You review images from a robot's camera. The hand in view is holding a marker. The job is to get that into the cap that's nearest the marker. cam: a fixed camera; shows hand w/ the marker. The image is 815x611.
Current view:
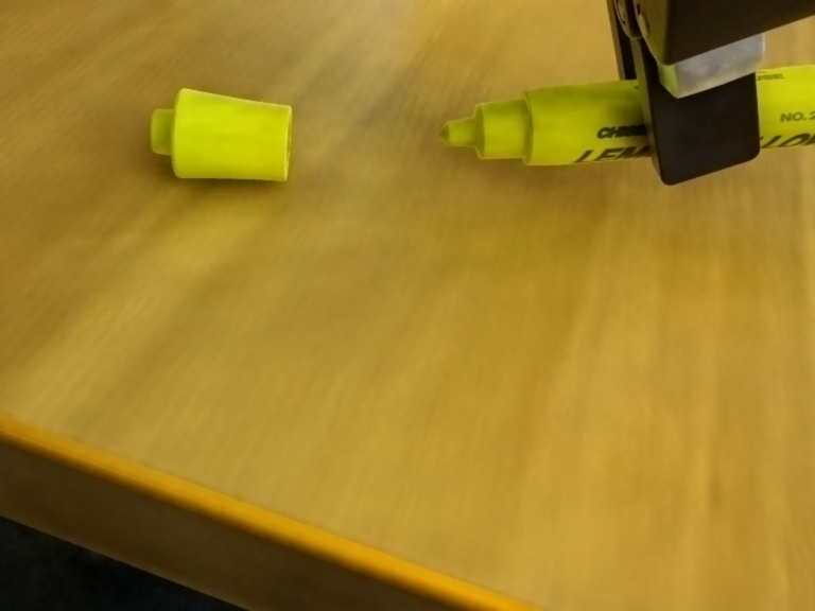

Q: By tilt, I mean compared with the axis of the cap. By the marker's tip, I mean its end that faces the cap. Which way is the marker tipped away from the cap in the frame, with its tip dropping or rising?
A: dropping

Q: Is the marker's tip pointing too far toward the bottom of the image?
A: Yes

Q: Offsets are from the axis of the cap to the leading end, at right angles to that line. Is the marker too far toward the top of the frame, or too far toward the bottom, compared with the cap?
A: Too far toward the top
